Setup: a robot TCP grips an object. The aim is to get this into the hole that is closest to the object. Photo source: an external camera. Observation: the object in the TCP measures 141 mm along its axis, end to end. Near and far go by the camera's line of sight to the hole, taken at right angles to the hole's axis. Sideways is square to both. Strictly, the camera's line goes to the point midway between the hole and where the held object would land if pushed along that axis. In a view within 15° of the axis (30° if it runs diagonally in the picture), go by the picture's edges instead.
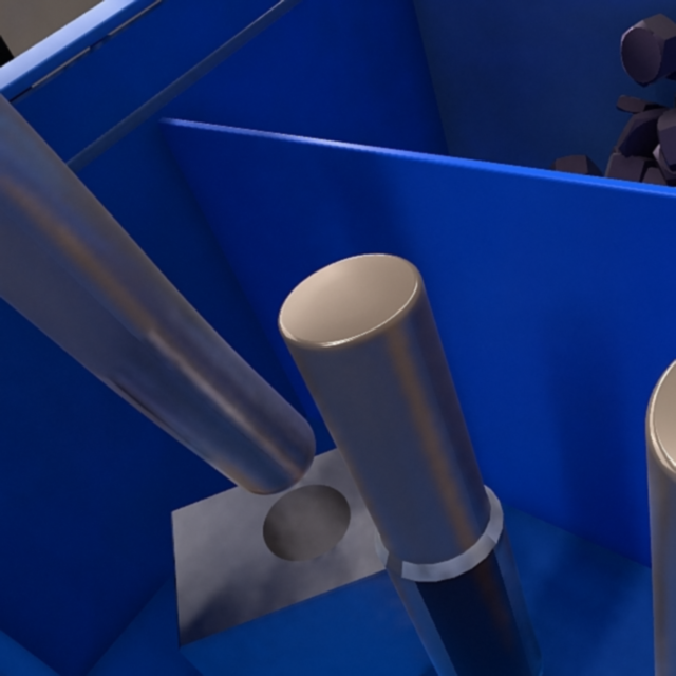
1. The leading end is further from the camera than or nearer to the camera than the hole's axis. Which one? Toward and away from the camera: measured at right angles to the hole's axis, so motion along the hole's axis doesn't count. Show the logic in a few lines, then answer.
Leading end at (277, 457), hole at (306, 521)
Gap along the axis ≈ 24.0 mm
Pushed straight in, it lands at (315, 522)
Its miss has a component of 6.3 px nearer to the camera
Scale that way ≈ 3.64 px/mm
Offset = 6.3 / 3.64 = 1.7 mm
Answer: Nearer
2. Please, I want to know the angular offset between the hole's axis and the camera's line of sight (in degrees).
38°
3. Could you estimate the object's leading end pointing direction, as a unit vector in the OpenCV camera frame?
[0.42, 0.56, 0.72]
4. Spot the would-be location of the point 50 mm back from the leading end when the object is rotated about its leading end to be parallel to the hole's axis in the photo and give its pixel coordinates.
(165, 266)
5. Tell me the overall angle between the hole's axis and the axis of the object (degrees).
11°
